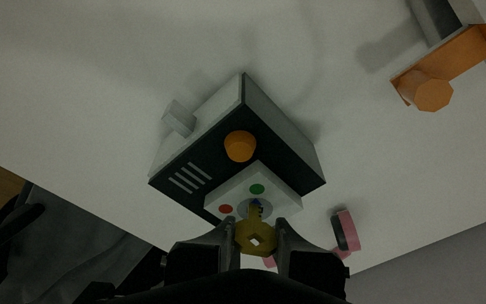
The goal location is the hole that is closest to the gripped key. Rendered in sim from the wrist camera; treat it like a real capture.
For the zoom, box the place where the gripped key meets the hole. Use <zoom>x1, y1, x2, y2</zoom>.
<zoom>200, 170, 300, 270</zoom>
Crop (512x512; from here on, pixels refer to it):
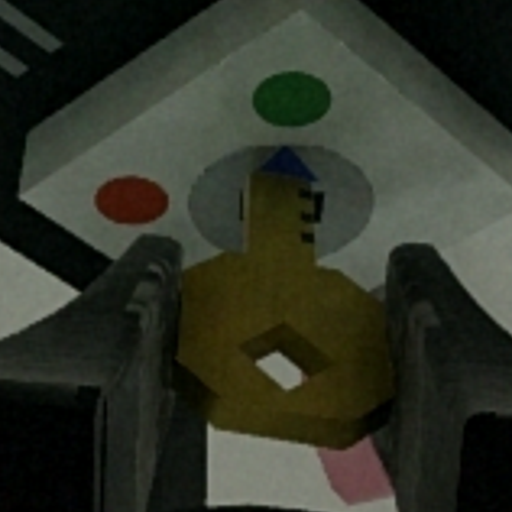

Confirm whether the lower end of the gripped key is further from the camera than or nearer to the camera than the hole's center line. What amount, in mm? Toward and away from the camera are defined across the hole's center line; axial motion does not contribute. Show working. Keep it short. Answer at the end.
Leading end at (277, 178), hole at (281, 206)
Gap along the axis ≈ 1.1 mm
Pushed straight in, it lands at (277, 172)
Its miss has a component of 34.1 px nearer to the camera
Scale that way ≈ 4.19 px/mm
Offset = 34.1 / 4.19 = 8.1 mm
Final answer: 8.1 mm nearer

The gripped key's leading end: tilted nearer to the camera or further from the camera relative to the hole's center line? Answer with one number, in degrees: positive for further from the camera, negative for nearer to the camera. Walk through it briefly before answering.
If it were straight, the gripped key would be seen about 49° from end-on
It's seen about 33° from end-on
Its back end leans 49 - 33 = 16° nearer to the camera, so its leading end points further from the camera
Final answer: 16

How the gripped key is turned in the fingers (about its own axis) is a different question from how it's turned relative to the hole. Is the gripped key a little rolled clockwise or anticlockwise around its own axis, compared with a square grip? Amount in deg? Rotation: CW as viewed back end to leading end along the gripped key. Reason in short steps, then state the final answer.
Across its leading end, its midline runs from (249, 173) to (305, 183)
Square in the fingers, that would run from (248, 176) to (306, 179)
So it's rolled about 9° clockwise
Final answer: 9° clockwise

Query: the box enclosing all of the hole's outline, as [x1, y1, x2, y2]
[243, 193, 320, 219]

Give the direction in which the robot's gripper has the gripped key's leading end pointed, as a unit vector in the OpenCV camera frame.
[0.02, -0.38, 0.92]

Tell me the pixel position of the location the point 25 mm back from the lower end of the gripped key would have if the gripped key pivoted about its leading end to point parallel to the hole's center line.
(282, 312)
